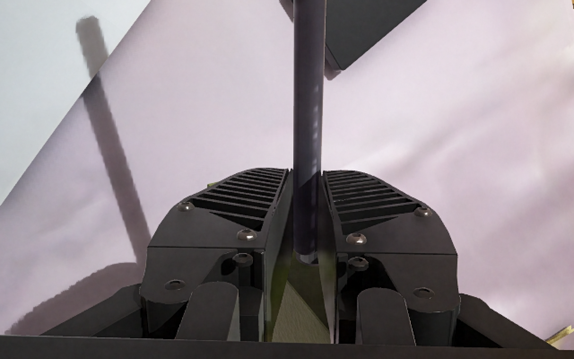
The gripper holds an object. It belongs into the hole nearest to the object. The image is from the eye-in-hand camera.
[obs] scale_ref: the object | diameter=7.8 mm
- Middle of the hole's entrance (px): [313, 255]
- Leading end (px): [305, 249]
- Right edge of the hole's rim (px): [328, 255]
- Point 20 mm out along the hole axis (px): [314, 200]
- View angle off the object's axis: 56 degrees
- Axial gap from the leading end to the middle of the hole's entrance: 5.0 mm
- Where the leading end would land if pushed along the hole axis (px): [305, 262]
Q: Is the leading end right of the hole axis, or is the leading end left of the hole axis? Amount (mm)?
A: Left, 2.4 mm
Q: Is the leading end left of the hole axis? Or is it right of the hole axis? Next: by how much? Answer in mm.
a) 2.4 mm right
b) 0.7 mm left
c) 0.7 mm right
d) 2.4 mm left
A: d
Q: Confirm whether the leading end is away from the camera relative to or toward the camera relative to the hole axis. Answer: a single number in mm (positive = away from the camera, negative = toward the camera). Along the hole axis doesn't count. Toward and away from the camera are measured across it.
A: -4.0
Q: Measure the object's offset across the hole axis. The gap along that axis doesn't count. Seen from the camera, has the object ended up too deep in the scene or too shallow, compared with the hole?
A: Too shallow
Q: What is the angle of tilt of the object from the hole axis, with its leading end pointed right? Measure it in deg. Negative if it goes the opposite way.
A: 0
